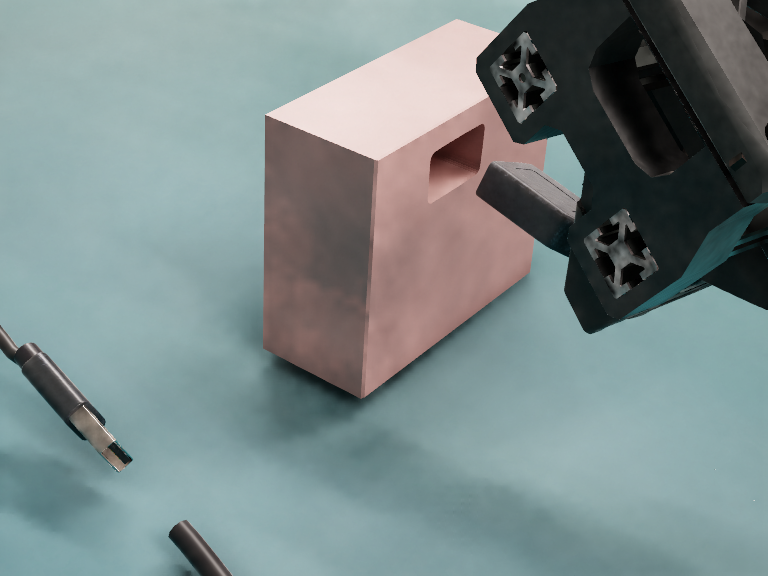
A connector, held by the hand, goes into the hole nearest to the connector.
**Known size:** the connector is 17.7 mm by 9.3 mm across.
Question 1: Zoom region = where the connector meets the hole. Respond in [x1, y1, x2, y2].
[280, 40, 580, 340]
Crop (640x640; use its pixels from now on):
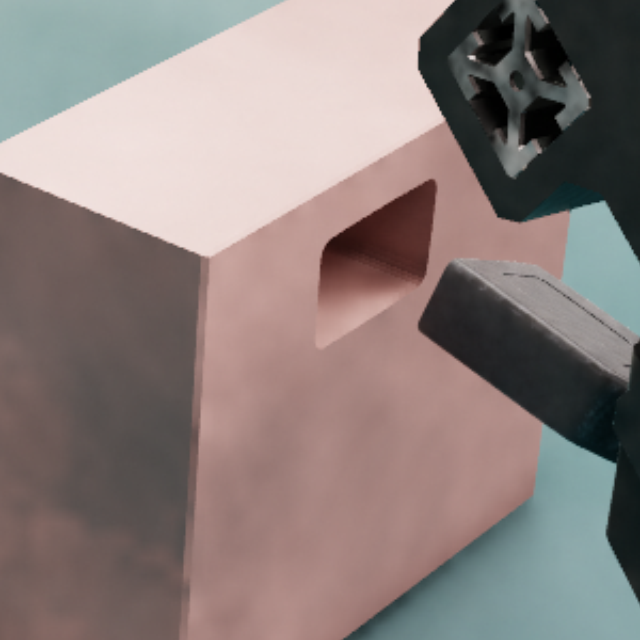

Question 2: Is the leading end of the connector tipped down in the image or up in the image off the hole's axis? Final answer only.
up

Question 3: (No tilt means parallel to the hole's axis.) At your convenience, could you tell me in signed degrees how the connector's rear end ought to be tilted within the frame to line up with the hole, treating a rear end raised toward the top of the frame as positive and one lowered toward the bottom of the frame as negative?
+12°

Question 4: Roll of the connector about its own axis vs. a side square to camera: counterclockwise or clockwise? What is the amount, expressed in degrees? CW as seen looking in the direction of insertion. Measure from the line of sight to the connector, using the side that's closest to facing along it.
counterclockwise, 17°

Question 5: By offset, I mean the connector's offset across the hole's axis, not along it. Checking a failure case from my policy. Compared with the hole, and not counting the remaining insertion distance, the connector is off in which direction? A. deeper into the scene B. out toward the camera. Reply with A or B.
B

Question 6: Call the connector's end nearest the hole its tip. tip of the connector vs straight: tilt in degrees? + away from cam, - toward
+4°

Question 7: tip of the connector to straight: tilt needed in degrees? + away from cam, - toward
-4°

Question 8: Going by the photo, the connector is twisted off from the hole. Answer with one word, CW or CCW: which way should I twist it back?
CCW
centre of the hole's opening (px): (376, 263)
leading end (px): (475, 295)
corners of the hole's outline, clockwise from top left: (322, 242), (438, 172), (427, 282), (312, 355)
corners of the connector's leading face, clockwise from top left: (448, 253), (539, 261), (500, 334), (409, 329)
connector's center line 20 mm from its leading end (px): (611, 392)
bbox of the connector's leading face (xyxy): [409, 253, 539, 334]
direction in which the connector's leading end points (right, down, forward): [-0.66, -0.55, 0.51]
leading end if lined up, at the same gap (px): (484, 306)
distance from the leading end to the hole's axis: 3 mm
